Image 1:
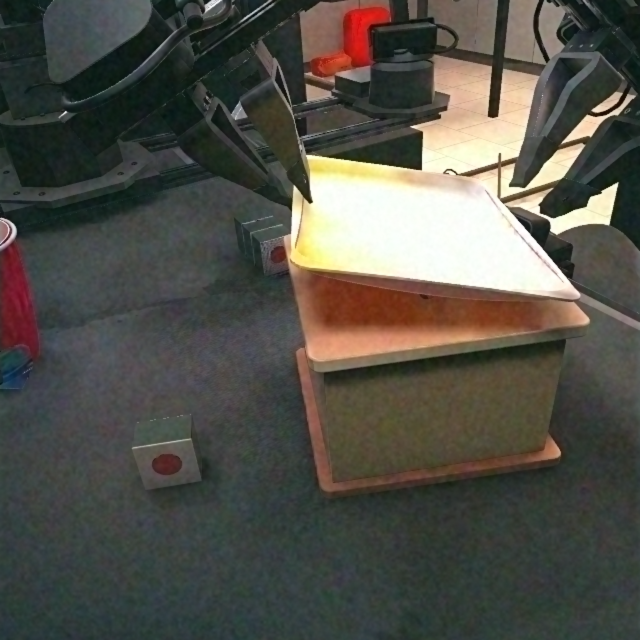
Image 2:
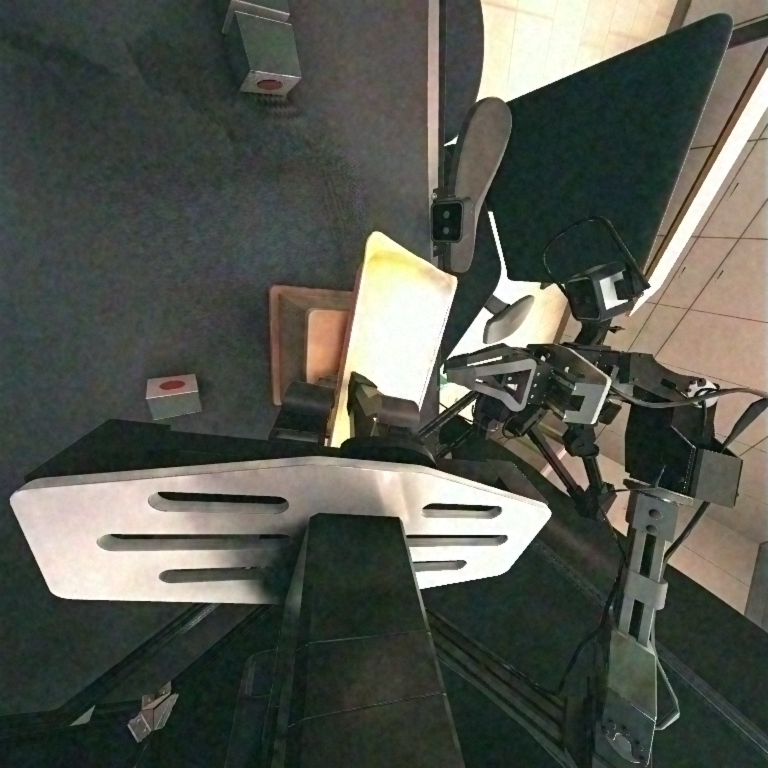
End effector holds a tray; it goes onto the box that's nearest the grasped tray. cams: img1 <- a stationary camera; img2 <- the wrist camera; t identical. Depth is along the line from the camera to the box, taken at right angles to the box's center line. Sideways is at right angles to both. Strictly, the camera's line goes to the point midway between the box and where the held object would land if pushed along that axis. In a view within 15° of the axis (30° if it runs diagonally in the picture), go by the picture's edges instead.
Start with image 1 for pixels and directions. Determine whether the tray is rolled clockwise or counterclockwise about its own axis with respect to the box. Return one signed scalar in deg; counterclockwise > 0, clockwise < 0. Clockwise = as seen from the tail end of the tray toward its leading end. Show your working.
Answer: Across its leading end, its midline runs from (298, 214) to (507, 241)
Matched to the box, that would run from (299, 219) to (503, 236)
So it's rolled about 7° clockwise
So: -7
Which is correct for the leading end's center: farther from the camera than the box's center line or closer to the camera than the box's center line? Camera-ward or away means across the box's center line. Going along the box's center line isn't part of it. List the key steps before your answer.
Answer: Image 1: leading end at (404, 228), box at (415, 272)
Image 2: leading end at (387, 373), box at (374, 383)
Let g be the gap along the axis, d the offset away from image 1's camera, and s the offset to the right in image 1
s ≈ -7.2 mm
In image 1 it looks 26.7 mm out along the axis: 0.87 g + 0.49 d + 0.01 s = 26.7
In image 2 it looks -15.3 mm across the axis (down is positive): -0.93 d - 0.37 s = -15.3
Solving: g = 19.9 mm, d = 19.3 mm
So: Farther
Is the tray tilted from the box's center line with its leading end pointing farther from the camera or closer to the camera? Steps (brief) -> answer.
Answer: Leading end at (404, 228)
10 mm back along its center line: (408, 212)
If it were straight, that would be at (404, 213)
The difference has a component of 0.8 px farther from the camera
At about 0.68 px/mm, that's 0.8 / 0.68 = 1.2 mm
Its tail end leans asin(1.2 / 10) = 7° that way, so its leading end points closer to the camera
So: Closer
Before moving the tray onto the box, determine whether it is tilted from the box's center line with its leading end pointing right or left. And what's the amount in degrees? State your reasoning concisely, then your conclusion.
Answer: Leading end at (404, 228)
10 mm back along its center line: (408, 212)
If it were straight, that would be at (404, 213)
The difference has a component of 3.1 px right
At about 1.66 px/mm, that's 3.1 / 1.66 = 1.9 mm
Its tail end leans asin(1.9 / 10) = 11° that way, so its leading end points left
So: 11° left
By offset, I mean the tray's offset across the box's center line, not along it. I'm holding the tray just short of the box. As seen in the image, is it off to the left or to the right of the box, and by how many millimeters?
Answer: To the left, 7.2 mm
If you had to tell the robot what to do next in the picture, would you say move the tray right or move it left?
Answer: I'd say move it right.
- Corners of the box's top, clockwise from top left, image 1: (281, 234), (488, 209), (595, 323), (309, 362)
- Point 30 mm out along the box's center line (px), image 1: (416, 226)
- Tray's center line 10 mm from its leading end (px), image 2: (396, 377)
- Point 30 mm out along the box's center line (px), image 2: (391, 396)
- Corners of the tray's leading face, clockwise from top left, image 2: (358, 242), (444, 285), (401, 437), (319, 482)
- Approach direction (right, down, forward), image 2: [-0.60, -0.45, 0.66]
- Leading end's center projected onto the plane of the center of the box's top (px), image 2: (375, 365)
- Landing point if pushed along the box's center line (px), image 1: (404, 256)
